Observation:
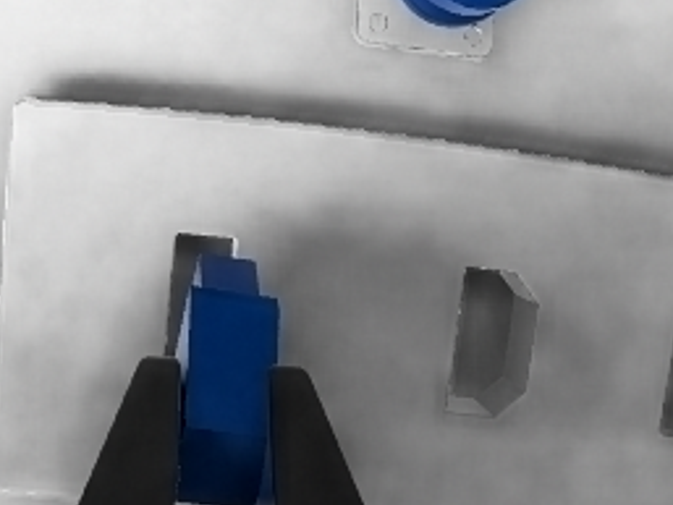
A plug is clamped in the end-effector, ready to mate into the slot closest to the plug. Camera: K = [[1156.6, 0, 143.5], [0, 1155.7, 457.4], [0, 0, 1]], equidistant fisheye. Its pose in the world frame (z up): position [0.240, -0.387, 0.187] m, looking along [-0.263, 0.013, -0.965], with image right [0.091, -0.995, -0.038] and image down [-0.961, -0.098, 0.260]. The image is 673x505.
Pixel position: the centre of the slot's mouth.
(198, 314)
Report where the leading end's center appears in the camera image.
(212, 323)
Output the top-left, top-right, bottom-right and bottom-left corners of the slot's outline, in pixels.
(175, 232), (238, 238), (221, 394), (160, 388)
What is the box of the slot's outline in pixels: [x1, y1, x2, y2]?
[160, 232, 238, 394]
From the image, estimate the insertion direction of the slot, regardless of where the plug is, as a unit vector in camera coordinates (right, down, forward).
[0.04, -0.26, 0.96]
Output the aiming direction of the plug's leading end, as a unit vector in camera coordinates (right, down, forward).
[0.02, -0.64, 0.77]
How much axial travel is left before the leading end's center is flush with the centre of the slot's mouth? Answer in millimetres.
Hard to tell when looking along the axis: roughly 0 to 15 mm. A side view would settle it.
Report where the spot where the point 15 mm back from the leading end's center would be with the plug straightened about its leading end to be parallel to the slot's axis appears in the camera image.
(215, 345)
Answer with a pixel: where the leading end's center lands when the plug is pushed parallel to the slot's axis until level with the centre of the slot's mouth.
(211, 314)
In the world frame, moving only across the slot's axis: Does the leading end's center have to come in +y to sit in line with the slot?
Yes
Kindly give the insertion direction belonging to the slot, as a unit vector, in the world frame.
[0.00, 0.00, -1.00]
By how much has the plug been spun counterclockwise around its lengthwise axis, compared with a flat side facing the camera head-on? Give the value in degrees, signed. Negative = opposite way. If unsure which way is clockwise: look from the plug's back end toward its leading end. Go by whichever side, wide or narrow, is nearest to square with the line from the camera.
-13
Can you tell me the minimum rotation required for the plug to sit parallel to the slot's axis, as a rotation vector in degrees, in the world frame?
[-3, 25, 0]
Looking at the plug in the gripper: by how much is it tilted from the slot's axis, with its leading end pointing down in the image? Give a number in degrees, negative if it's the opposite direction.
-25
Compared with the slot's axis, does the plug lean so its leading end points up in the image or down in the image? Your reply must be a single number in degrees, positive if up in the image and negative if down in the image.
+25
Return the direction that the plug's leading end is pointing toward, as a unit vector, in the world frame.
[0.42, 0.05, -0.91]
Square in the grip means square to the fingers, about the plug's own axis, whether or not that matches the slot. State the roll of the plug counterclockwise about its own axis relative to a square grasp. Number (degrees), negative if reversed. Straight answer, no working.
-6
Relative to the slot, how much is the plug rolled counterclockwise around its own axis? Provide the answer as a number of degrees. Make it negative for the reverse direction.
-4
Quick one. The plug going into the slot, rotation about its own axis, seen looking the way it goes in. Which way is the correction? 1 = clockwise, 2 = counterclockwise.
2
